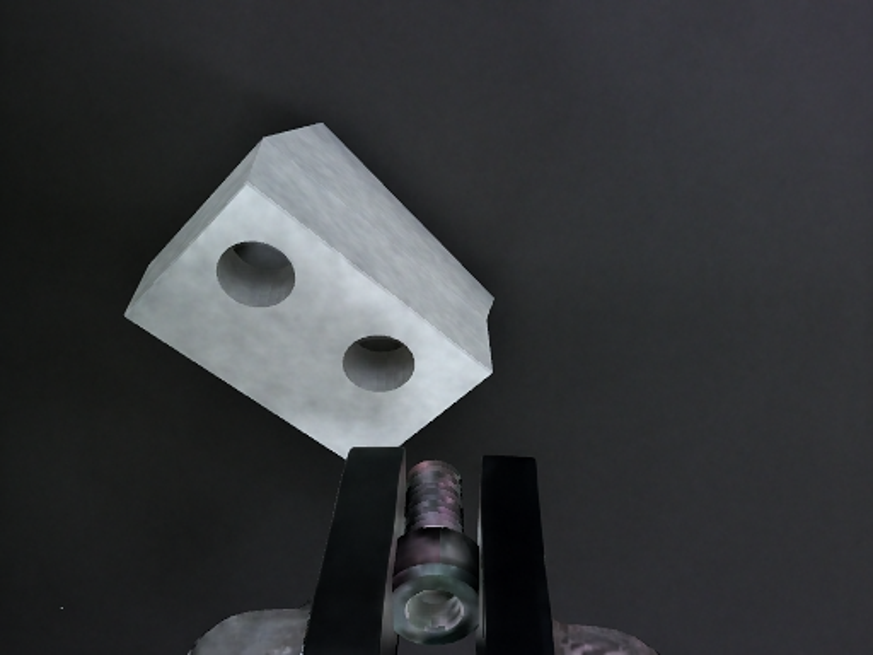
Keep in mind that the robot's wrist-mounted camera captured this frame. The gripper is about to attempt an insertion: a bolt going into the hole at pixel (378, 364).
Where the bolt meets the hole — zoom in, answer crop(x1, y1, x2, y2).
crop(260, 235, 680, 655)
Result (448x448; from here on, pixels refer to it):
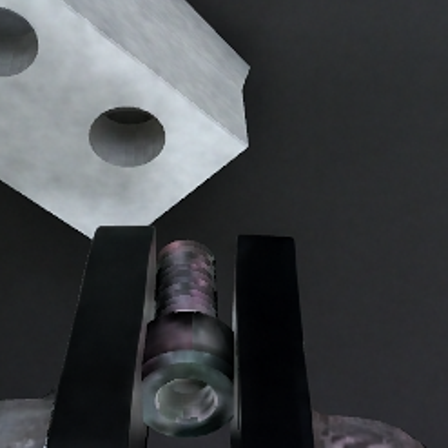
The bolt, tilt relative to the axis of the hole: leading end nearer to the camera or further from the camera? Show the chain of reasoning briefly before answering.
Leading end at (185, 264)
20 mm back along its center line: (186, 376)
If it were straight, that would be at (188, 393)
The difference has a component of 15.4 px nearer to the camera
At about 5.54 px/mm, that's 15.4 / 5.54 = 2.8 mm
Its back end leans asin(2.8 / 20) = 8° that way, so its leading end points further from the camera
So: Further
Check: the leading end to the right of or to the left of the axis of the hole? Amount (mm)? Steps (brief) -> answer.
Leading end at (185, 264), hole at (127, 137)
Gap along the axis ≈ 21.8 mm
Pushed straight in, it lands at (183, 158)
Its miss has a component of 56.3 px to the right
Scale that way ≈ 6.63 px/mm
Offset = 56.3 / 6.63 = 8.5 mm
So: Right, 8.5 mm
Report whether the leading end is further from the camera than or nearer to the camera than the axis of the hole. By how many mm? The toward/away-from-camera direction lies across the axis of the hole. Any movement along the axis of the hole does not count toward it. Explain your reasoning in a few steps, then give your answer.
Leading end at (185, 264), hole at (127, 137)
Gap along the axis ≈ 21.8 mm
Pushed straight in, it lands at (183, 158)
Its miss has a component of 20.0 px further from the camera
Scale that way ≈ 5.19 px/mm
Offset = 20.0 / 5.19 = 3.9 mm
So: Further, 3.9 mm
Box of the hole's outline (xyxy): [88, 106, 165, 167]
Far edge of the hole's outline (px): (127, 167)
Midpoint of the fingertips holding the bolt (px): (190, 289)
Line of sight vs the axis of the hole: 38°
